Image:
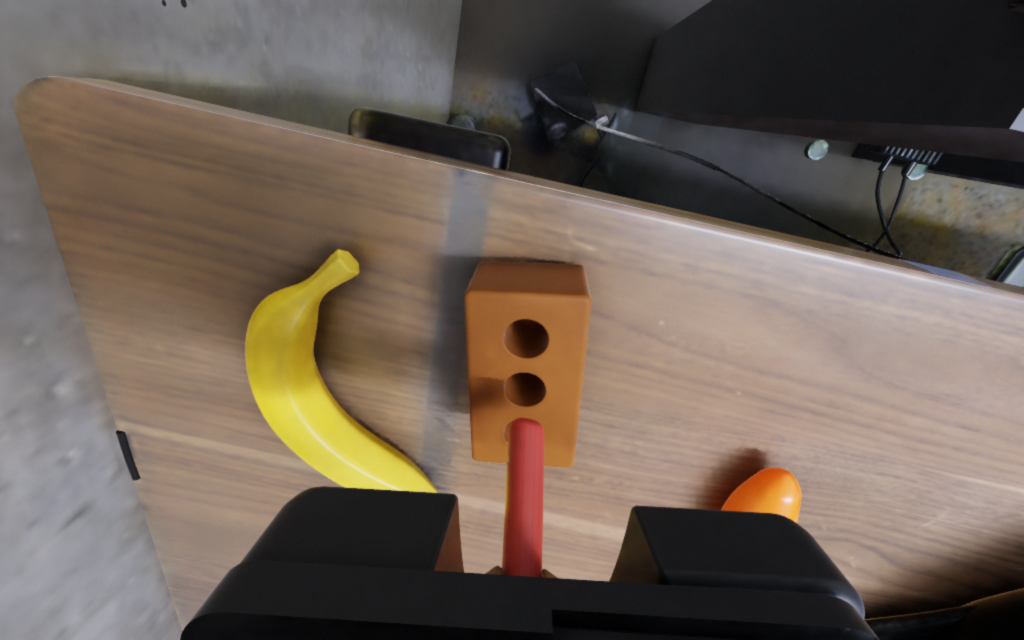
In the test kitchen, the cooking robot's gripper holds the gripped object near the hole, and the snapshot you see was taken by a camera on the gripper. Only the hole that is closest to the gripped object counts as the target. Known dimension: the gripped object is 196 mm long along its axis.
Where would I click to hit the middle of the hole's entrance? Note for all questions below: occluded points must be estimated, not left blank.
(524, 390)

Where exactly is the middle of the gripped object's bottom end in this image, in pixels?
(526, 421)

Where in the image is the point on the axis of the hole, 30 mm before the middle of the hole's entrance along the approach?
(520, 434)

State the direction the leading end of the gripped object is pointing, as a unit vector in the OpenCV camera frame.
[0.13, -0.72, 0.68]

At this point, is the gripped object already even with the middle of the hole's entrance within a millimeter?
No

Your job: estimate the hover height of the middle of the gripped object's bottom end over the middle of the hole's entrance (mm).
22.0 mm

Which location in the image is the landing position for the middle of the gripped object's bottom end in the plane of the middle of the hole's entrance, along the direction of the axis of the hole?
(529, 390)

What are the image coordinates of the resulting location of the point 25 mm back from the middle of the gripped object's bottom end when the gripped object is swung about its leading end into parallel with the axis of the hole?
(523, 466)

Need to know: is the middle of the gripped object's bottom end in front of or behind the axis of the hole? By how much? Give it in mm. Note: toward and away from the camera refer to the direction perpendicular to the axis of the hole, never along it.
0.0 mm

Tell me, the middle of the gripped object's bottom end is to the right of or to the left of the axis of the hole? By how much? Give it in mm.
Right, 2.2 mm

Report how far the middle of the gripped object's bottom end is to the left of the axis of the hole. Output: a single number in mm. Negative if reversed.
-2.2

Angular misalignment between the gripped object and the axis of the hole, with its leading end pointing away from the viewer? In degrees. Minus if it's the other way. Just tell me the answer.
-20

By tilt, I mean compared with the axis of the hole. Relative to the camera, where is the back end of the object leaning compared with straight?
Away from the camera

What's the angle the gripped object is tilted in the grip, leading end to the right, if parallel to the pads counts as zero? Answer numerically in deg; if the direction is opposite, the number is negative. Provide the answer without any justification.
4
